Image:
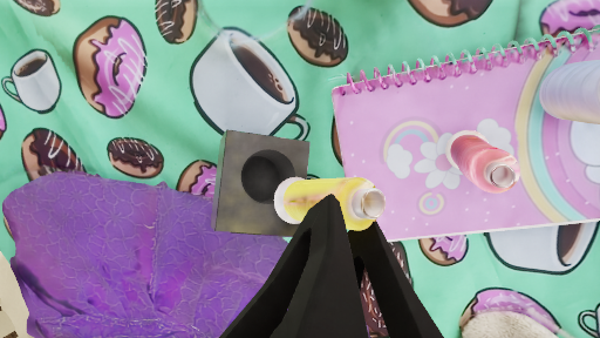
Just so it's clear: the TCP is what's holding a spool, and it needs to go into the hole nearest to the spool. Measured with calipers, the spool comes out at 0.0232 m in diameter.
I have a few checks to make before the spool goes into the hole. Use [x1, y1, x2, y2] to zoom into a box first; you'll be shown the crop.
[160, 70, 390, 300]
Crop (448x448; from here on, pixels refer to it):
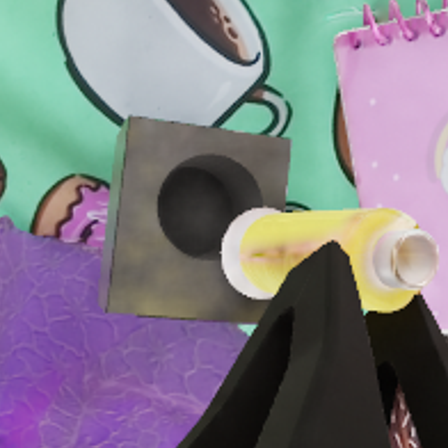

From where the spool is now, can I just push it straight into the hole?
No. Swing the spool's rear end 10 degrees to the left, pivoting on its leading end. Shift the spool 12.5 mm to the left and 11.6 mm toward the top of the picture. Then slide it straight in.
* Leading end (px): [262, 252]
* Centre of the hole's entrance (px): [211, 207]
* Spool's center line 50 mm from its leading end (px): [374, 259]
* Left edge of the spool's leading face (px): [219, 253]
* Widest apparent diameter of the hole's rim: 107 px
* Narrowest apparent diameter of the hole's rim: 105 px
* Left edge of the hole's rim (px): [157, 206]
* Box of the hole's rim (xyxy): [157, 154, 263, 260]
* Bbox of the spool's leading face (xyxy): [220, 208, 302, 298]
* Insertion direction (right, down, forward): [-0.28, 0.06, 0.96]
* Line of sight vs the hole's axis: 12 degrees
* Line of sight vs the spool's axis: 25 degrees
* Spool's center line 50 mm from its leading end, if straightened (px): [333, 257]
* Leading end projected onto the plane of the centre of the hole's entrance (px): [259, 252]
